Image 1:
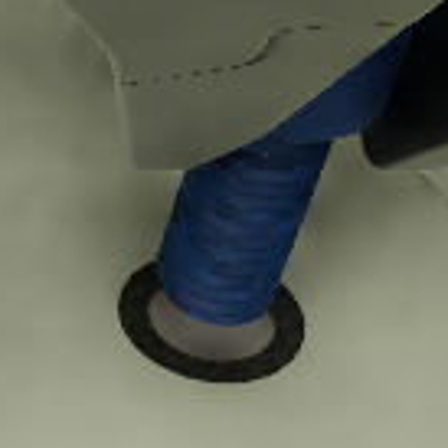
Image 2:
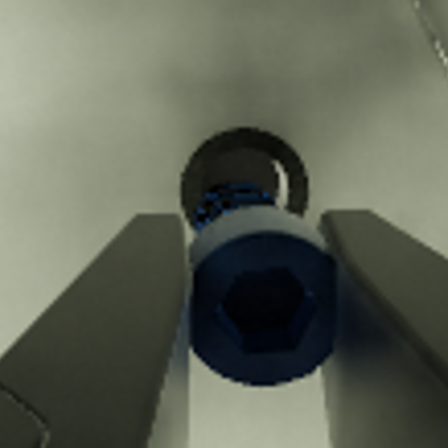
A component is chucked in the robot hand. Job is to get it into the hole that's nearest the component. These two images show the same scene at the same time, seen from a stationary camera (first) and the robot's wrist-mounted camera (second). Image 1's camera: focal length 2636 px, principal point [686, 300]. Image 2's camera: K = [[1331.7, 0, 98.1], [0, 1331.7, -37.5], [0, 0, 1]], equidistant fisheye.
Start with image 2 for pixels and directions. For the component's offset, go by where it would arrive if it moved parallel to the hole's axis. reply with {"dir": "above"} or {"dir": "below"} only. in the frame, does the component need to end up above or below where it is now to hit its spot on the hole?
{"dir": "above"}
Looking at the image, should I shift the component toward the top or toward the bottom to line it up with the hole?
Shift it toward the top of the image.
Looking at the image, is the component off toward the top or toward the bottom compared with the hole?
It's off toward the bottom of the image.
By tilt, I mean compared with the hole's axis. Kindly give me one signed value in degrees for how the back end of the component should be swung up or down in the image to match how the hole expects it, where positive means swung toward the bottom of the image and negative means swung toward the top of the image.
-7°
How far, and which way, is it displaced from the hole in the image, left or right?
1.2 mm left
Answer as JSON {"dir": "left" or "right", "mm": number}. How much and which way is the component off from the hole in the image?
{"dir": "left", "mm": 1.2}
